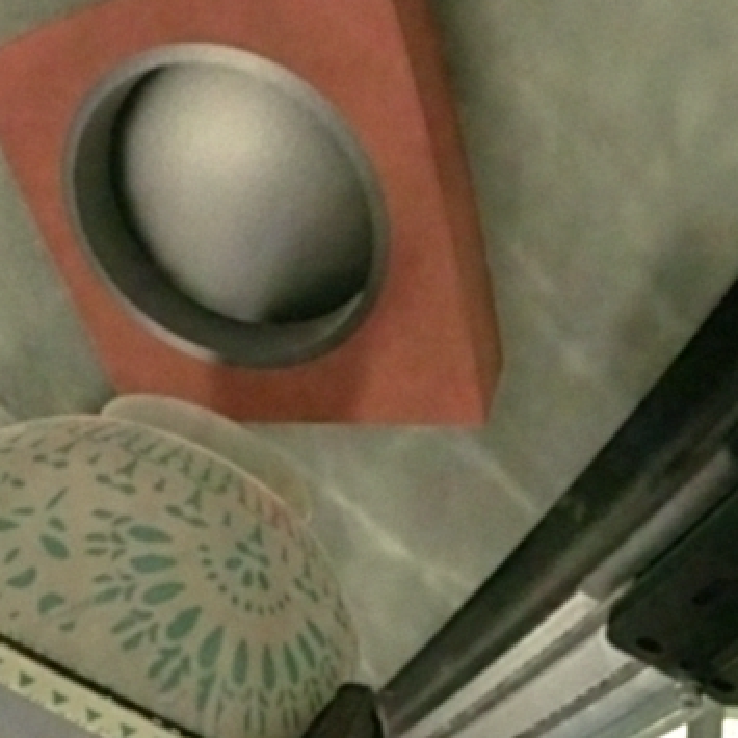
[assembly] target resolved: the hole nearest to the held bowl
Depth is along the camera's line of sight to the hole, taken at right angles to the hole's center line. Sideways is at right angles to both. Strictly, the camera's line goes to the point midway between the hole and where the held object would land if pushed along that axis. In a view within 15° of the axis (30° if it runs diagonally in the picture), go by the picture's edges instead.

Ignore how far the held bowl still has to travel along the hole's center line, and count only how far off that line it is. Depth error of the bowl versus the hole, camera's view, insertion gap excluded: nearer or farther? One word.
farther

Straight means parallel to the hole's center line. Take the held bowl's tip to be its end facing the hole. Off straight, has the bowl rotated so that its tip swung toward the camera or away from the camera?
Toward the camera

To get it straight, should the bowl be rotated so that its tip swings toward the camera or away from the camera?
Away from the camera

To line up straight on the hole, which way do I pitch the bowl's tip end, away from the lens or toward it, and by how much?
Away from the lens, 12°

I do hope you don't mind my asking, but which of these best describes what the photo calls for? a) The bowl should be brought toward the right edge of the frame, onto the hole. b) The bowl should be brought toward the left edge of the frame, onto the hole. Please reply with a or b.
b

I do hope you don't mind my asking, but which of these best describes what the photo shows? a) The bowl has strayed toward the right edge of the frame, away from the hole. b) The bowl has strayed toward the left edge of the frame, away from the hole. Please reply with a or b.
a
